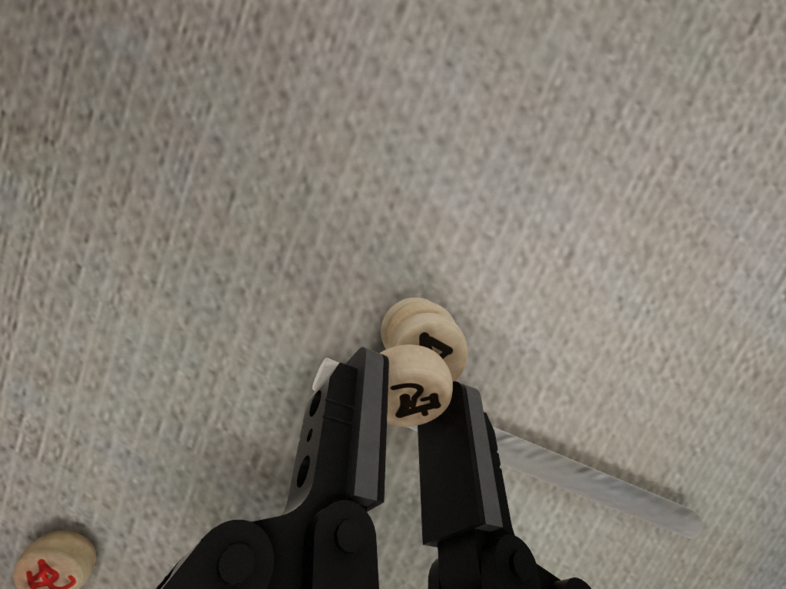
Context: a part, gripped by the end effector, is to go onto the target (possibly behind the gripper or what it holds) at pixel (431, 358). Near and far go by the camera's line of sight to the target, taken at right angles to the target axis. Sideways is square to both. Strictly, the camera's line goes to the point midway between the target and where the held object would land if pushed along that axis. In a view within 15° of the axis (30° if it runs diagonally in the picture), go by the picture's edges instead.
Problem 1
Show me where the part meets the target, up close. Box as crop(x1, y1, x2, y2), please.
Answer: crop(250, 260, 460, 470)
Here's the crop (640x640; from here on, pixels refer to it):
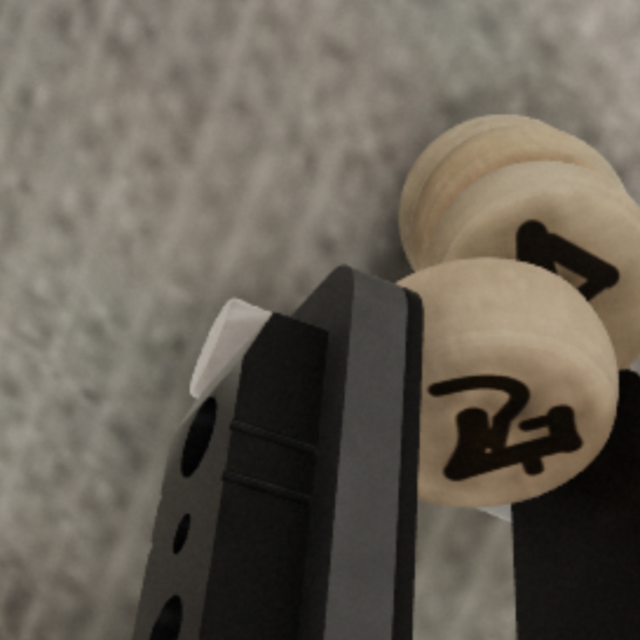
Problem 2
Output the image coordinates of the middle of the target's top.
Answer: [553, 300]
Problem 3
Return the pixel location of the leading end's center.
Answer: [473, 339]
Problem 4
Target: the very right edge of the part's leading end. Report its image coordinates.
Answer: [593, 305]
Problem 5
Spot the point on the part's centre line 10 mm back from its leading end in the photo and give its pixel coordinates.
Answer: [484, 423]
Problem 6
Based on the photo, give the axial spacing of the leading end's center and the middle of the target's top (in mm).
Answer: 5.5
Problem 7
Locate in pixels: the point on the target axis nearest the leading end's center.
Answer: [565, 322]
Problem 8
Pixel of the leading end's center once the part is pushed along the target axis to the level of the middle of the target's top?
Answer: [465, 317]
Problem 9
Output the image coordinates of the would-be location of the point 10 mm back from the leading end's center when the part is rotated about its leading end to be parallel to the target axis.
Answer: [490, 386]
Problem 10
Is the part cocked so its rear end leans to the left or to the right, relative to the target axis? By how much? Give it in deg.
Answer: 10.8° left
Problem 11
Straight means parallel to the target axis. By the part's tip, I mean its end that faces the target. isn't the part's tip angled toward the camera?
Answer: yes
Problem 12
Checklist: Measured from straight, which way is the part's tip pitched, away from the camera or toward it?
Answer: The tip is pitched 21.0° toward the camera.
